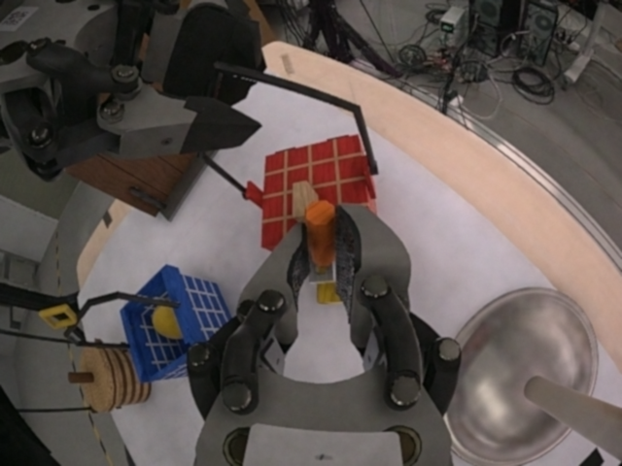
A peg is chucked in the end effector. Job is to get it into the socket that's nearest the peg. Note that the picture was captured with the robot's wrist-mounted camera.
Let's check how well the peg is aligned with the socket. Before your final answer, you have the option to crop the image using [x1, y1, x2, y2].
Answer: [270, 220, 370, 320]
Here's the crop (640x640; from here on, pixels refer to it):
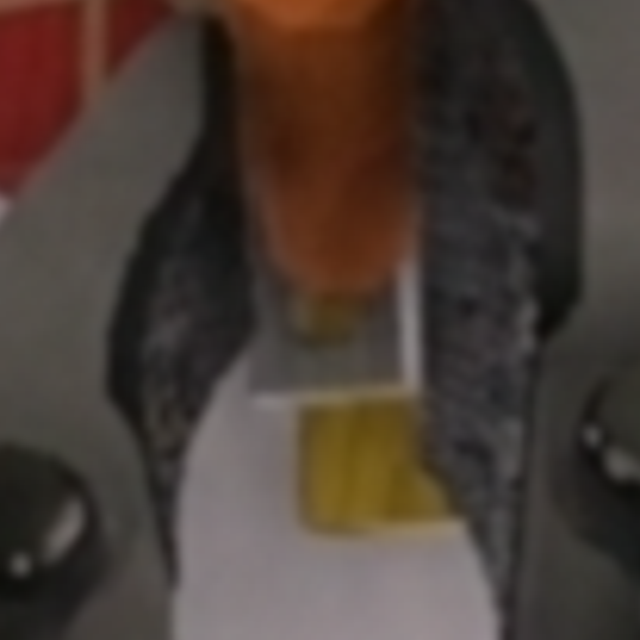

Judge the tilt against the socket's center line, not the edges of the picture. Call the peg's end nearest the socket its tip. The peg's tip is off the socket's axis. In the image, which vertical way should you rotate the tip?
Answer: Up

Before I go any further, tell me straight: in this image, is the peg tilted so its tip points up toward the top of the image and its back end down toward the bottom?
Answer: No

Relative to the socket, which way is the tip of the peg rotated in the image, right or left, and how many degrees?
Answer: Left, 14.6 degrees

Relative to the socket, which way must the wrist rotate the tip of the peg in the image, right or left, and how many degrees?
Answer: Right, 14.6 degrees
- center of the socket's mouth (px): [322, 301]
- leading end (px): [349, 295]
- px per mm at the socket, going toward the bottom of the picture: 10.1
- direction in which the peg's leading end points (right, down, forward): [0.08, 0.50, 0.86]
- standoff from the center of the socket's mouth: 1.2 mm
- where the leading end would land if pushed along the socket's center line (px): [352, 298]
